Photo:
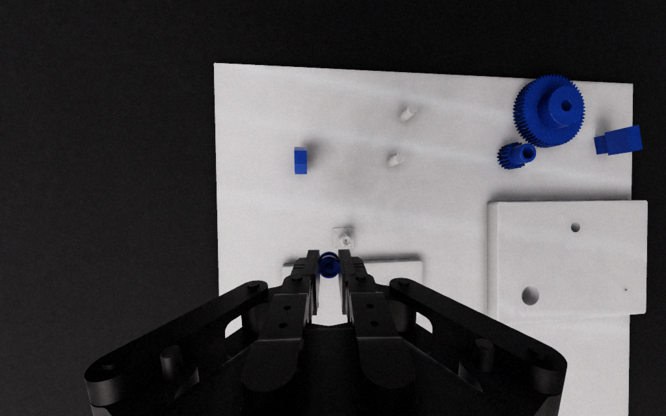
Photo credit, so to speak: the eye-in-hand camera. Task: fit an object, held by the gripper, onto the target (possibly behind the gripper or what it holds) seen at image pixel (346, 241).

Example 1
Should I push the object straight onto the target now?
Not yet. Swing the object's rear end 6° to the right, pivoting on its leading end. Shift the object 16.5 mm to the right and 9.2 mm toward the top of the picture. Then slide it straight on.
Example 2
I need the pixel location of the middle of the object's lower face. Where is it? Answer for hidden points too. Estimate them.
[329, 262]
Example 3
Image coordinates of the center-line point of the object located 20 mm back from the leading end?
[329, 270]
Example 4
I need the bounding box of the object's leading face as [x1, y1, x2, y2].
[318, 251, 339, 273]
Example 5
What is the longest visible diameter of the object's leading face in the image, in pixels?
22 px
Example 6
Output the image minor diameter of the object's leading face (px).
21 px
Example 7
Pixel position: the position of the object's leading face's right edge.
[339, 262]
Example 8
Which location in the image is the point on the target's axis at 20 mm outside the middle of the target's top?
[351, 245]
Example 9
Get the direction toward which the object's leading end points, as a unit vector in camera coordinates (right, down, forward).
[-0.02, -0.01, 1.00]
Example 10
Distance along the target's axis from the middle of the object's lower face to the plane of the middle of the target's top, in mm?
Hard to tell from nearly end-on: probably 12 to 33 mm. A look from the side would settle it.
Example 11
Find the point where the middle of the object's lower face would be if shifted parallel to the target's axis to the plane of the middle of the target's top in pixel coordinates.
[325, 253]
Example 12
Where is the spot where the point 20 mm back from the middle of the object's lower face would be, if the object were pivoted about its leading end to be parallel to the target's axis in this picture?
[332, 270]
